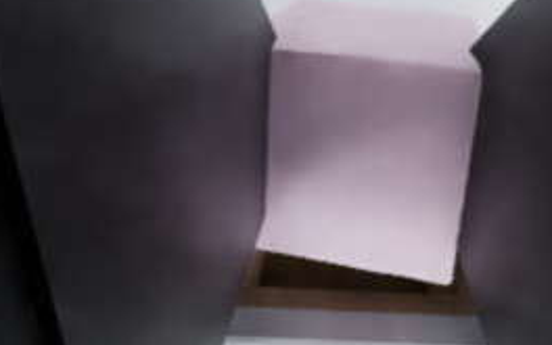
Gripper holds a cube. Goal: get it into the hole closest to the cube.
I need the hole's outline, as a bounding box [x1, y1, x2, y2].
[232, 165, 462, 295]

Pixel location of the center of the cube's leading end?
[358, 206]

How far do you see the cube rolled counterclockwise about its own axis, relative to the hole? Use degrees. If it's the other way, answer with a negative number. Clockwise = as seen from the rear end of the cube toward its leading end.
-11

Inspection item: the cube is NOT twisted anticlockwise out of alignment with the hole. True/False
True

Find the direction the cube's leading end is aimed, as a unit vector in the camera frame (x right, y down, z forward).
[-0.07, 0.93, 0.36]

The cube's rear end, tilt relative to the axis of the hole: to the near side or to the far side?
far side

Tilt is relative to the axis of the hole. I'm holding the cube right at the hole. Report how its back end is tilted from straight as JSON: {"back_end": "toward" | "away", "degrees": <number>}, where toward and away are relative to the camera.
{"back_end": "away", "degrees": 2}

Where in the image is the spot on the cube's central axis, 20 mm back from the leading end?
[367, 107]

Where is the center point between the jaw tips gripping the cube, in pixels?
[356, 107]

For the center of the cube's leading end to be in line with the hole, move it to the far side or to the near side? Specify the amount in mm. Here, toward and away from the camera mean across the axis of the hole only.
0.5 mm to the far side

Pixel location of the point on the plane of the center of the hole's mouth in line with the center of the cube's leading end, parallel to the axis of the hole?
[357, 222]

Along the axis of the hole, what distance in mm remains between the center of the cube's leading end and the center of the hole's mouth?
3.5 mm

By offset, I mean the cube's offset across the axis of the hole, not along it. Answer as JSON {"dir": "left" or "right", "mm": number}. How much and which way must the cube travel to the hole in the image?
{"dir": "left", "mm": 1.5}

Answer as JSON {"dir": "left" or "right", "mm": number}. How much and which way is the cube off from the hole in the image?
{"dir": "right", "mm": 1.5}

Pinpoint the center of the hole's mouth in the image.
[349, 220]

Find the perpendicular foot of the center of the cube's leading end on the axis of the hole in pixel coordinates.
[350, 204]

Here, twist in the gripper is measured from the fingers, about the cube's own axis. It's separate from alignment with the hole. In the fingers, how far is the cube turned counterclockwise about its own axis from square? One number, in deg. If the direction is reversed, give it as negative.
-11

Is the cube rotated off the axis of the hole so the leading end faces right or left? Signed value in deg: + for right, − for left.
-1

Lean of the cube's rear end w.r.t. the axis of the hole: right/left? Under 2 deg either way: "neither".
neither
